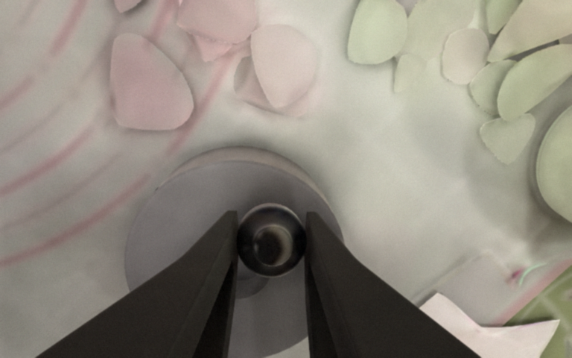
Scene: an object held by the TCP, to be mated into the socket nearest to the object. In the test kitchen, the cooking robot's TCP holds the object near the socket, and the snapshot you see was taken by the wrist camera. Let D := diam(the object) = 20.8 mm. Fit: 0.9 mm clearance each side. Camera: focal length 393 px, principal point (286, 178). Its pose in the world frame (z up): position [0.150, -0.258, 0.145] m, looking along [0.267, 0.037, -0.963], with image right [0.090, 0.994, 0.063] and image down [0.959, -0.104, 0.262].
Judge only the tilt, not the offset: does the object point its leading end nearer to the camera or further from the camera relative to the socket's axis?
Further

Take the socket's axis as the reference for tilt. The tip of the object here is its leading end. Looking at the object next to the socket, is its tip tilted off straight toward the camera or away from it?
Its tip is tilted off away from the camera.
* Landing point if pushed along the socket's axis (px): (270, 231)
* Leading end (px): (270, 236)

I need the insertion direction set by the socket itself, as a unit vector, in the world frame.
[0.00, 0.00, -1.00]
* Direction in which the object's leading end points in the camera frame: [-0.06, 0.07, 1.00]
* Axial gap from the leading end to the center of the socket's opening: 4 mm
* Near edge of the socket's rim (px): (238, 236)

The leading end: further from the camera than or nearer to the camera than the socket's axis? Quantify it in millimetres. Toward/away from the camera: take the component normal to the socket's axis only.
Nearer, 14 mm

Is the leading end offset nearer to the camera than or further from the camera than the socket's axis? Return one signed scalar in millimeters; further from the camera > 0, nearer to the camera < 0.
-14

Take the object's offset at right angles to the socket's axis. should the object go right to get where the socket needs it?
no

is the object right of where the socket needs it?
yes

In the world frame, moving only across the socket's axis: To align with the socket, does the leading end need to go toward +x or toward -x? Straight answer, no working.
+x
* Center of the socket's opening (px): (237, 268)
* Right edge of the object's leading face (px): (303, 237)
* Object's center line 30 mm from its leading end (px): (272, 245)
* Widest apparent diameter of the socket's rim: 69 px
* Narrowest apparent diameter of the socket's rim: 62 px

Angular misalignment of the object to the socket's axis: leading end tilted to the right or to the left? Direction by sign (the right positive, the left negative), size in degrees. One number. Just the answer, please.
1
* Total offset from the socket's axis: 17 mm
